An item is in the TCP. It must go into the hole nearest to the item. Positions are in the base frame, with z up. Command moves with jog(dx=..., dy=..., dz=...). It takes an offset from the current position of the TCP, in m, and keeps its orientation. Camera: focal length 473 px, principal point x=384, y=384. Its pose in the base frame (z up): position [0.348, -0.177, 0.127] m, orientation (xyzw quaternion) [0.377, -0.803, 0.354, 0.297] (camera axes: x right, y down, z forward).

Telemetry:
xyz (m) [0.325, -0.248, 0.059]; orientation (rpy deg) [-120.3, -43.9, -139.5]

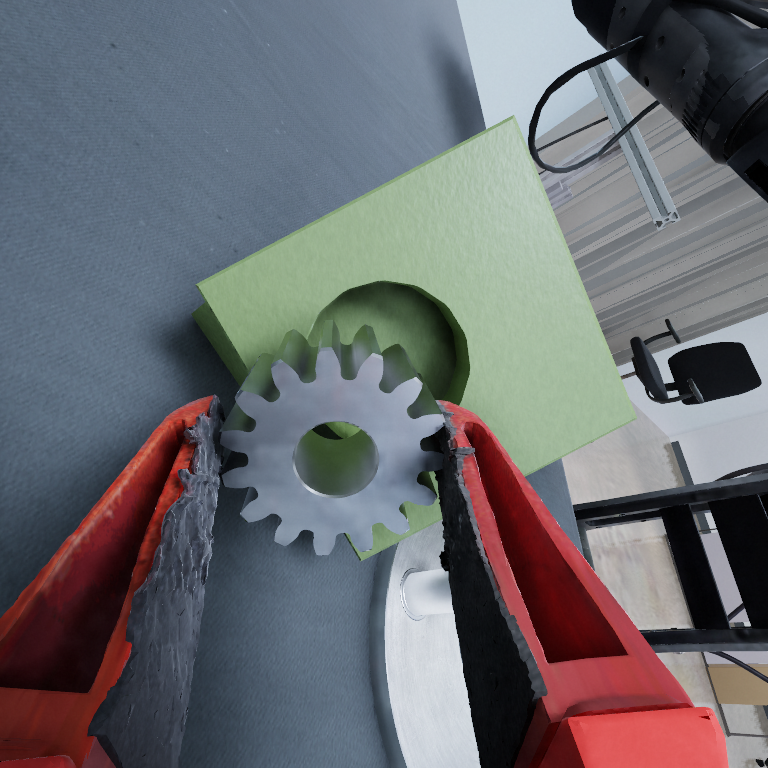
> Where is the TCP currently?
[0.325, -0.248, 0.059]

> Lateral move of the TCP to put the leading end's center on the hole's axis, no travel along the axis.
jog(dx=0.000, dy=-0.008, dz=0.012)
